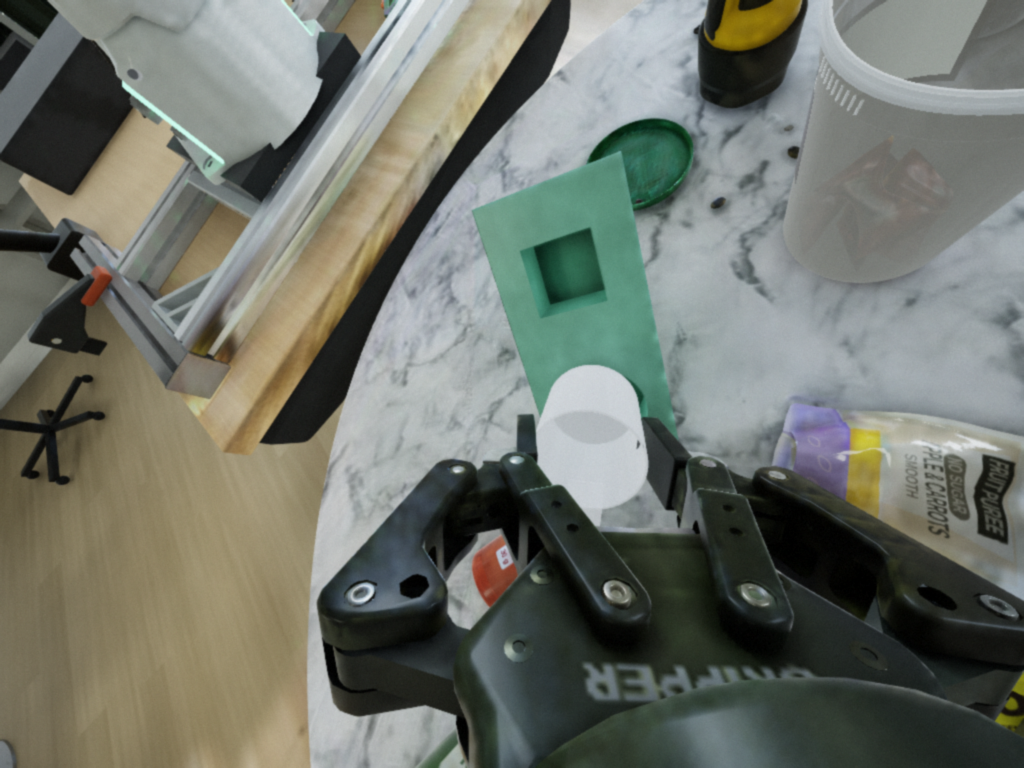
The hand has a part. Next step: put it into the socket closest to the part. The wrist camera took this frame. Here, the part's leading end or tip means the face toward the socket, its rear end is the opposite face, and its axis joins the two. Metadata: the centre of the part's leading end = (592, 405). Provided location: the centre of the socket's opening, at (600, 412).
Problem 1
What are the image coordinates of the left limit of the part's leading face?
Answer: (547, 400)

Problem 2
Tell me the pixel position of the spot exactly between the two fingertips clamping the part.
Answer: (584, 434)

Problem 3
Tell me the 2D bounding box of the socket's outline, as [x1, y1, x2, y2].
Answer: [555, 369, 647, 450]

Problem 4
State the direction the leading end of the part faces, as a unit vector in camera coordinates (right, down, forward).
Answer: [0.23, -0.40, 0.89]

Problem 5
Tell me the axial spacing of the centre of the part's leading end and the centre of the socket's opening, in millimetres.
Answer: 2.1 mm

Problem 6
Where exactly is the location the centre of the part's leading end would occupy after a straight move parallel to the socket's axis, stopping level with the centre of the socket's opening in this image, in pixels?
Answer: (592, 404)

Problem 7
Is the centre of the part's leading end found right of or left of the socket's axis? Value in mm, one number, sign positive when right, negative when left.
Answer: -4.5

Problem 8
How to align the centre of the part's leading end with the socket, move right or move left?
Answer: Right

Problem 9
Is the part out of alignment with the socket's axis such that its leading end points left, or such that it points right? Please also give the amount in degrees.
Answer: Left, 1 degree

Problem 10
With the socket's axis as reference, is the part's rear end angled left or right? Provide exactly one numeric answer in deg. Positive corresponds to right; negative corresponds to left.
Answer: +1

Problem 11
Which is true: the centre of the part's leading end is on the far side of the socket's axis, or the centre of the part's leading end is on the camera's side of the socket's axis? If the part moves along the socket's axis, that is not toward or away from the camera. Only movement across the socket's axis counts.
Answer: Camera's side
